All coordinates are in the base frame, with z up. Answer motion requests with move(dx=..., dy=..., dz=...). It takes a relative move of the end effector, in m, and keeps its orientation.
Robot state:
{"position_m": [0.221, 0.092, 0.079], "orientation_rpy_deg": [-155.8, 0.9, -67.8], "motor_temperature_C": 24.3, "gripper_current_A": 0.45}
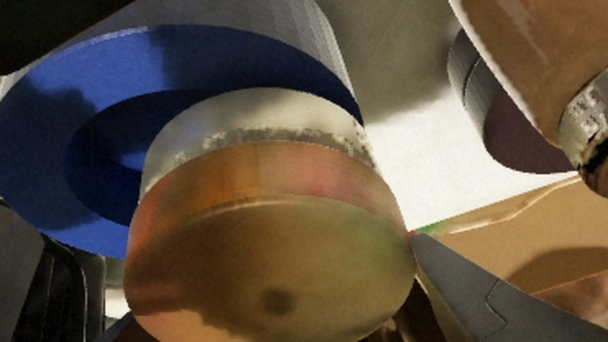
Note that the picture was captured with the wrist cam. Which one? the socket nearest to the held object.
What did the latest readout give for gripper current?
0.45 A
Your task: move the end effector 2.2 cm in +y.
move(dx=0.000, dy=0.022, dz=0.000)
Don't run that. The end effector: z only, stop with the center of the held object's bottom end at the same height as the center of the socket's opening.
move(dx=0.000, dy=0.000, dz=-0.009)
